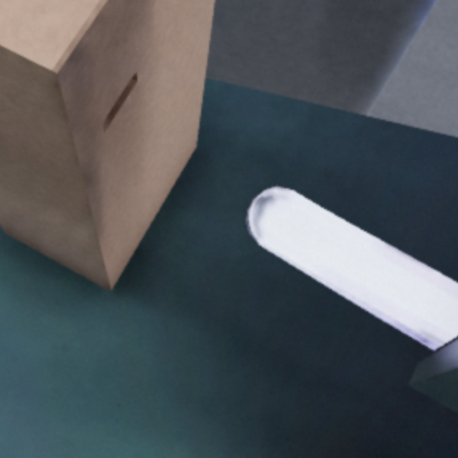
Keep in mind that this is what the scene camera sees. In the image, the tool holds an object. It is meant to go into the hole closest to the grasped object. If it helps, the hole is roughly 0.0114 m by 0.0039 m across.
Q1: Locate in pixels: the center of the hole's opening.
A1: (120, 101)
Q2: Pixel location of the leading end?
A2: (252, 203)
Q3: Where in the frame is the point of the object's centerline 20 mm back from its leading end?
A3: (359, 265)
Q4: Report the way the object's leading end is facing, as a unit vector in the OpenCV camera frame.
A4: [-0.86, -0.51, 0.04]
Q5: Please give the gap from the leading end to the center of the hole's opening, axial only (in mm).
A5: 27.5
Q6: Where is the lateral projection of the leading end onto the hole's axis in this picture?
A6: (267, 174)
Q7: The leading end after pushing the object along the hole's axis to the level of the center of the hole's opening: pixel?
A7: (107, 129)
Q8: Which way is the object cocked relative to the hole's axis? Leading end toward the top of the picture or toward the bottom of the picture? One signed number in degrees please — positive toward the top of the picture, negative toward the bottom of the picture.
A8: 3
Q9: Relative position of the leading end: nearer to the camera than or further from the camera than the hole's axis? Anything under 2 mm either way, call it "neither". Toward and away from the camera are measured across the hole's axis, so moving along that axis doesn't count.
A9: neither
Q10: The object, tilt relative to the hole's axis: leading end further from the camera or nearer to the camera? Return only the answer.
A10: nearer
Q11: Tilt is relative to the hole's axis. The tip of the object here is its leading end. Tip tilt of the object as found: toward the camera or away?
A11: As found, the tip is tilted 8° toward the camera.
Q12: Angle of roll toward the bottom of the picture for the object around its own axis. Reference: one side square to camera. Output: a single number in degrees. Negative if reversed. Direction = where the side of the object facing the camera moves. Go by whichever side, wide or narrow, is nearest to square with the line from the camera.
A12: -20
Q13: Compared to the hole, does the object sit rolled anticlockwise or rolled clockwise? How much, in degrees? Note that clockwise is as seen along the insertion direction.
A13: 2° anticlockwise
